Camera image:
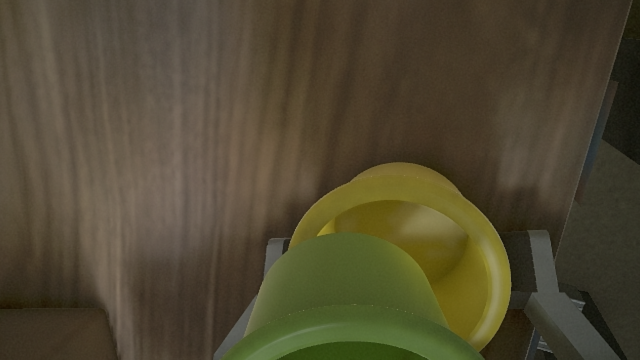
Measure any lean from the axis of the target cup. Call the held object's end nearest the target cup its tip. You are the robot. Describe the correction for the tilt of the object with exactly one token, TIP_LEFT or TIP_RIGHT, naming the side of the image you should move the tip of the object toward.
TIP_RIGHT

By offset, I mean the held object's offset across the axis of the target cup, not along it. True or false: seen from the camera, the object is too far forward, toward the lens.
False

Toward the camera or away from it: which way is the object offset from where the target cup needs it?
Away

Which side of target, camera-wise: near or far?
Far.

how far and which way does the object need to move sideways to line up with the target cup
9.9 mm right

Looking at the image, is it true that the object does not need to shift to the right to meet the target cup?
No

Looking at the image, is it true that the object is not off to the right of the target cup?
Yes
